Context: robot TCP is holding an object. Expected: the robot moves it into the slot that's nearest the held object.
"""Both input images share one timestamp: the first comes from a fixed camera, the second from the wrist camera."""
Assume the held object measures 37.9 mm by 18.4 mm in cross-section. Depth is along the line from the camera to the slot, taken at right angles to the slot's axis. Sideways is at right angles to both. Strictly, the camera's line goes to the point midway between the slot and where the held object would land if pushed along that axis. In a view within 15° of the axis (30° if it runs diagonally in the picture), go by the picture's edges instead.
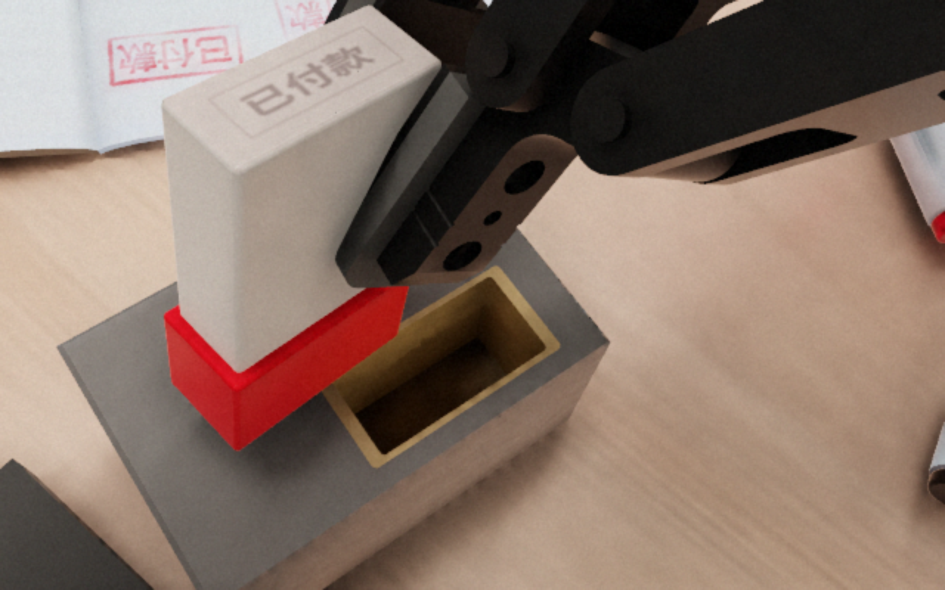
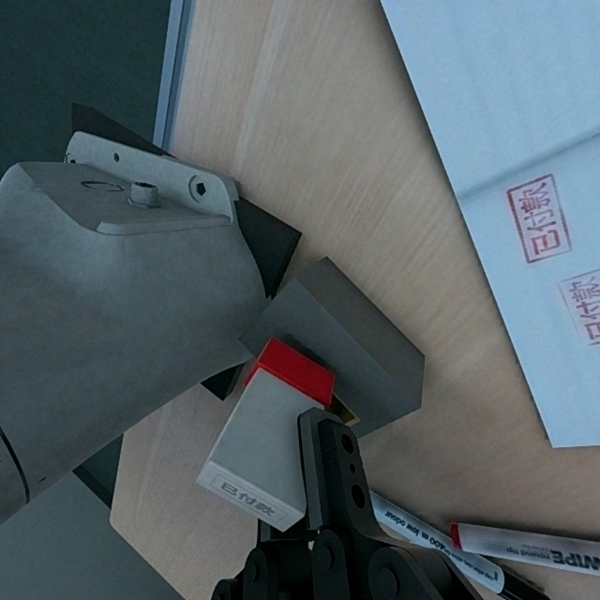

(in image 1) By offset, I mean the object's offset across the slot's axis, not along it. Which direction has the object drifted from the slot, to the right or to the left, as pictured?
It has drifted to the left.

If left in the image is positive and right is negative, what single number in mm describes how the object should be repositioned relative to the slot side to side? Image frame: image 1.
-27.9 mm

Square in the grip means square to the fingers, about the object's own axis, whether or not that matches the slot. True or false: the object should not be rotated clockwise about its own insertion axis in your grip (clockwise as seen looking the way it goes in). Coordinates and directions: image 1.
False

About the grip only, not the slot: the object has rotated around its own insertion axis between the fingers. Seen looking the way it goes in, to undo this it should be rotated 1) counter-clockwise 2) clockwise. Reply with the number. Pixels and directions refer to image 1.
2

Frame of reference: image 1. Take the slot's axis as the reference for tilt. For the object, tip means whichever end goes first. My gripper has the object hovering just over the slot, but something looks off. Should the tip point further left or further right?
Further right.

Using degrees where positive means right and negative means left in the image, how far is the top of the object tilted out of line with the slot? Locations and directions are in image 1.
8°

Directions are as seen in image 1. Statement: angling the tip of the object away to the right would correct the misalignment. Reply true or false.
true

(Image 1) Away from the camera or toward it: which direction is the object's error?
Toward the camera.

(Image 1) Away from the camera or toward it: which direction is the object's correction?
Away from the camera.

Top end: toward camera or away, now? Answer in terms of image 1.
away

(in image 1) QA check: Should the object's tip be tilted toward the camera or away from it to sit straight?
The tip should be tilted 10° away from the camera.

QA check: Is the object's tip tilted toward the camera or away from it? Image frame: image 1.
The tip is tilted 10° toward the camera.

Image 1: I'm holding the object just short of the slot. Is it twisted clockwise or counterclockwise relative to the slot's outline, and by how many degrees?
Counterclockwise, 9 degrees.

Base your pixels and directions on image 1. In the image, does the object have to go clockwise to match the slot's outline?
Yes.
